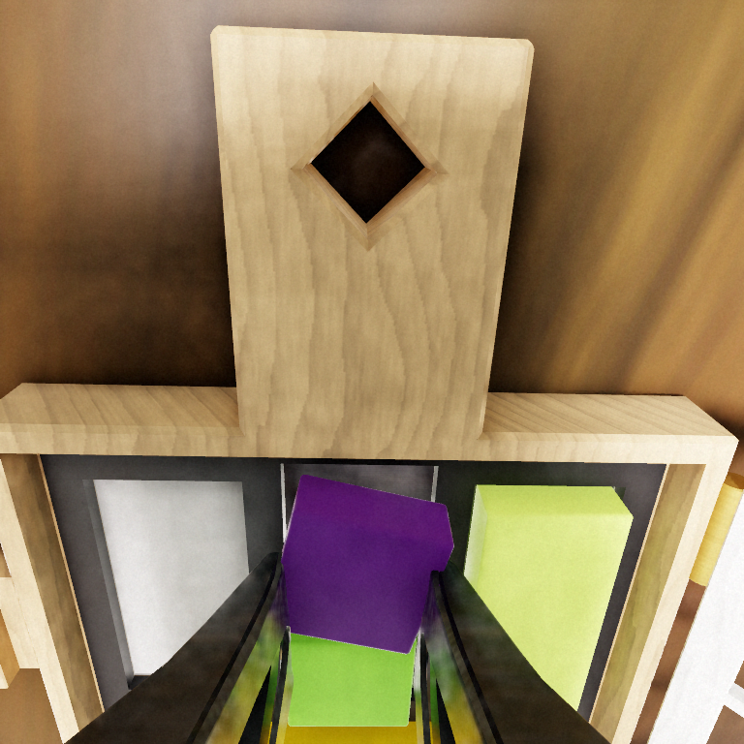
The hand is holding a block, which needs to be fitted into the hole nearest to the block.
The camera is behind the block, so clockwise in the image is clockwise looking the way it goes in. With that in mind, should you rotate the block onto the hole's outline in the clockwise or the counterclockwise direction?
Rotate it in the counterclockwise direction.

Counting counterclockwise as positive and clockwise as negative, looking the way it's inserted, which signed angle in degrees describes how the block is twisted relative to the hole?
-12.7°

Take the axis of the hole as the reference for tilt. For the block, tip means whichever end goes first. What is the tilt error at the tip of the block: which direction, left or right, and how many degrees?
Right, 1.6°

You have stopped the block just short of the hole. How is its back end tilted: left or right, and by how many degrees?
Left, 1.6°

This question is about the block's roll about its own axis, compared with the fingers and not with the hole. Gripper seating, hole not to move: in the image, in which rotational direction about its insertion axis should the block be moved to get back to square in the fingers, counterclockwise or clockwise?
Counterclockwise

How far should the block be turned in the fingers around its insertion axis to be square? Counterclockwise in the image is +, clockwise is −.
12.5°

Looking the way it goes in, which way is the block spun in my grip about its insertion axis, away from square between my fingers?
Clockwise
